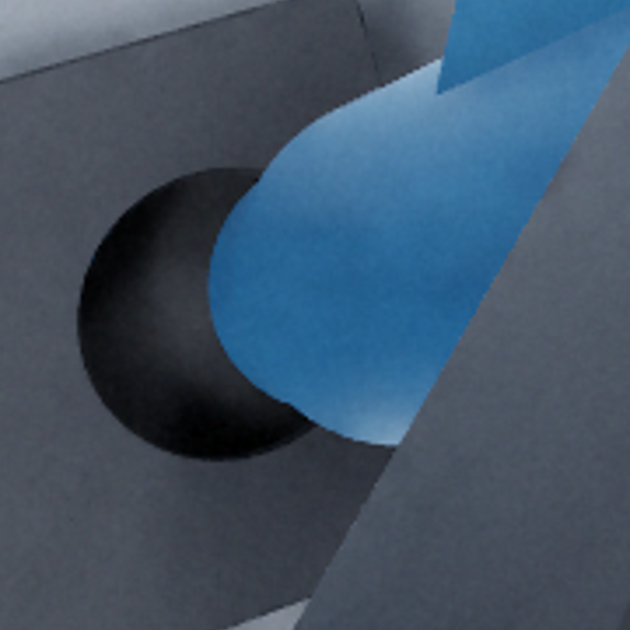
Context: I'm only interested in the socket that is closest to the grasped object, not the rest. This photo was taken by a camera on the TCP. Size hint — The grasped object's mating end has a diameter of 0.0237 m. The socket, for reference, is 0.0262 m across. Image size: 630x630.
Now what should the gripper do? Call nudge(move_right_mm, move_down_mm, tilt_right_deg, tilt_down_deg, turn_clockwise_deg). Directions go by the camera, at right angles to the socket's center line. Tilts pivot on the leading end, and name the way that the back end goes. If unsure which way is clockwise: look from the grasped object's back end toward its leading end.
nudge(-8.6, 2.6, -11, 2, 0)

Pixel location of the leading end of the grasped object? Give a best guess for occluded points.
[330, 282]

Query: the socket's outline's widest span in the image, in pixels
304 px

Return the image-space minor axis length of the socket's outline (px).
286 px

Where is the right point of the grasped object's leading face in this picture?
[449, 285]

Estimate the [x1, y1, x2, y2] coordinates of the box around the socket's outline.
[77, 167, 375, 460]

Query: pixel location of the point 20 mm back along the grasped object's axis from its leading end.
[399, 268]

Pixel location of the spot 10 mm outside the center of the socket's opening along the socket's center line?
[235, 310]

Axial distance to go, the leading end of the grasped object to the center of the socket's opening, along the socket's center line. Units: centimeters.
Can't tell exactly when looking along the axis: about 0.00 to 1.80 cm. A side view would settle it.

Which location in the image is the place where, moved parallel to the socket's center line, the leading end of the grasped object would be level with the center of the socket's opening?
[327, 283]

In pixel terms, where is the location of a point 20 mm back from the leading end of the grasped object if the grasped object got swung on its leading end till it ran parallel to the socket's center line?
[351, 276]
